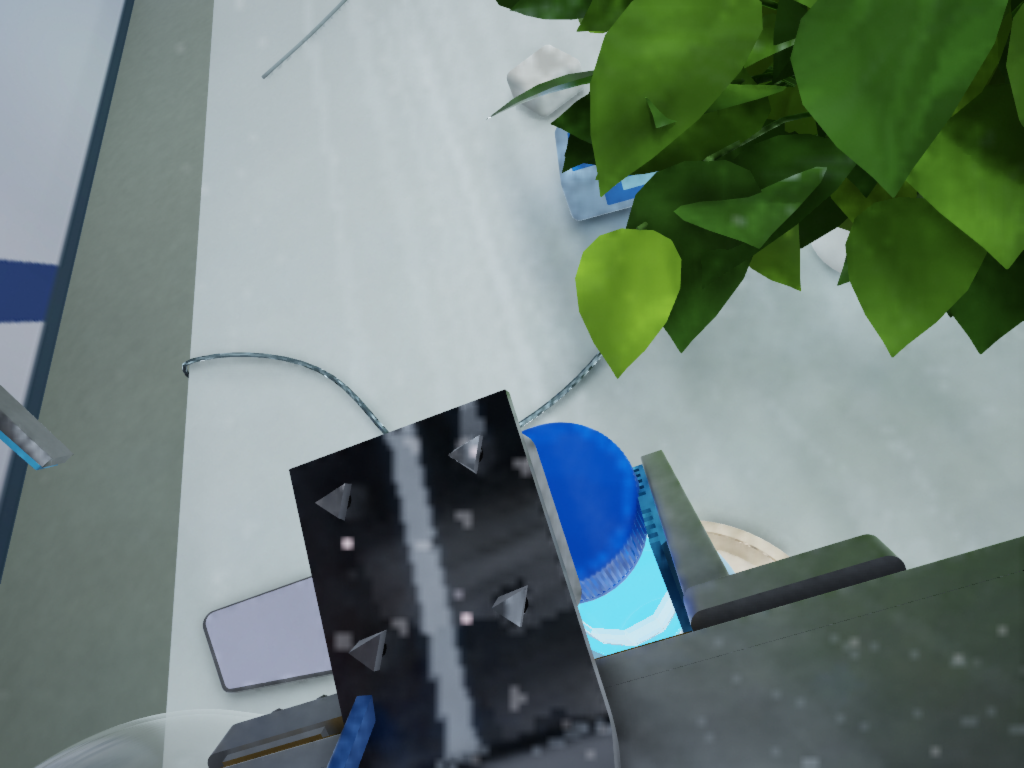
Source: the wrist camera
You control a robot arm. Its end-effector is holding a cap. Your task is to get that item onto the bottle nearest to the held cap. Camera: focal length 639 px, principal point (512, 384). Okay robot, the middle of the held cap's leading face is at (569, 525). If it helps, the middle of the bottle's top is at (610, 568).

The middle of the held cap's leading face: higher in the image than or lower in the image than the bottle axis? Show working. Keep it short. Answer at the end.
Lower end at (569, 525), bottle at (610, 568)
Gap along the axis ≈ 20.9 mm
Pushed straight on, it lands at (587, 548)
Its miss has a component of 21.9 px toward the top of the picture
Scale that way ≈ 3.52 px/mm
Offset = 21.9 / 3.52 = 6.2 mm
Answer: Higher

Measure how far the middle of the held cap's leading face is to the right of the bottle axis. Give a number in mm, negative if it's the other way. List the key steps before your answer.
Lower end at (569, 525), bottle at (610, 568)
Gap along the axis ≈ 20.9 mm
Pushed straight on, it lands at (587, 548)
Its miss has a component of 21.8 px to the left
Scale that way ≈ 3.5 px/mm
Offset = 21.8 / 3.5 = 6.2 mm
Answer: -6.2
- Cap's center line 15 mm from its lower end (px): (555, 505)
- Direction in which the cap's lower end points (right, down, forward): [0.30, 0.50, 0.81]
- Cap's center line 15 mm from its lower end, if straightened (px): (554, 505)
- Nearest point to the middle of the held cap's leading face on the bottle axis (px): (594, 546)
